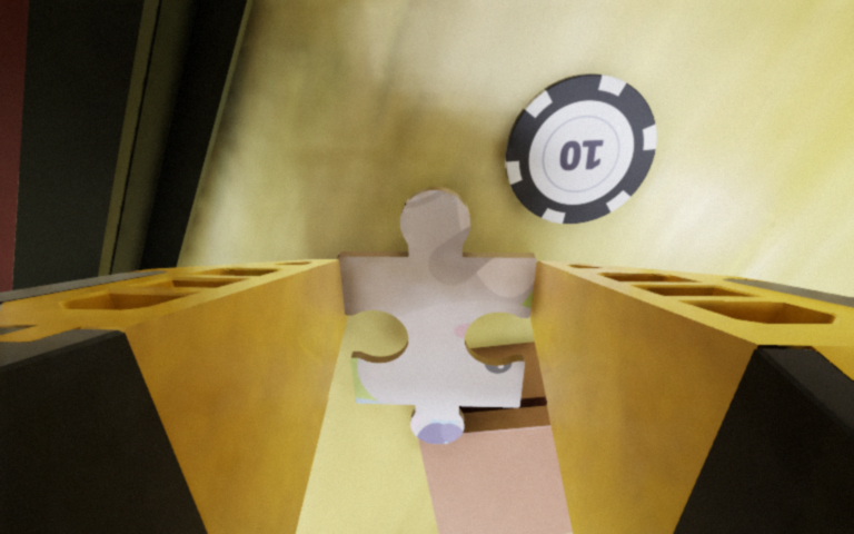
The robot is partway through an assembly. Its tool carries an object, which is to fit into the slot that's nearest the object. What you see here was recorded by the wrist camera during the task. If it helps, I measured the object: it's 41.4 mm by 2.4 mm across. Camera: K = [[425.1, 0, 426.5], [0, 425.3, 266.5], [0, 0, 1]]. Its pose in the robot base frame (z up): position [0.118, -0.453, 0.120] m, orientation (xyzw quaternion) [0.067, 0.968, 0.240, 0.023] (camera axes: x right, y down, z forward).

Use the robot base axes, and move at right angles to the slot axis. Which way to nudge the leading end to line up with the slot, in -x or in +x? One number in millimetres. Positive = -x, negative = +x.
+24.0
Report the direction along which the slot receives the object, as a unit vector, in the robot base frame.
[0.00, 1.00, 0.00]
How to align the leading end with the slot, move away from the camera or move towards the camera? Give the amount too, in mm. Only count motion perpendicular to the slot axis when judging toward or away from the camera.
12.2 mm away
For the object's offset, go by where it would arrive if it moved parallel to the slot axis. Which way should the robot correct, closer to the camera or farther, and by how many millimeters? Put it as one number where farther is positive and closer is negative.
+12.2 mm
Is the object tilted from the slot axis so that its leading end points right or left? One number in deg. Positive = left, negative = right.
+7
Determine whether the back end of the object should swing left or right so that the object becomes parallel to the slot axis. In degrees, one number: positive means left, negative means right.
+7
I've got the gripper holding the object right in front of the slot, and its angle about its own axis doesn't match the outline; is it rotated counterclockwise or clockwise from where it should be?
It's rotated 2° clockwise from where it should be.
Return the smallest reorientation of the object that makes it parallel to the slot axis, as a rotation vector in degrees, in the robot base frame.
[0, 0, 7]
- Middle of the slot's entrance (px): [518, 403]
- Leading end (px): [437, 440]
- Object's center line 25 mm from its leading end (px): [436, 369]
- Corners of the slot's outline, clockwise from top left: [446, 405], [590, 392], [594, 401], [447, 414]
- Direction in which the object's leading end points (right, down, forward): [0.02, 0.88, 0.47]
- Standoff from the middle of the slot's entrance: 1.8 mm
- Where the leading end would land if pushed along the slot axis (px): [438, 445]
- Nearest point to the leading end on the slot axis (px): [518, 399]
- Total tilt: 7°
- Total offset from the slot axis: 26.8 mm
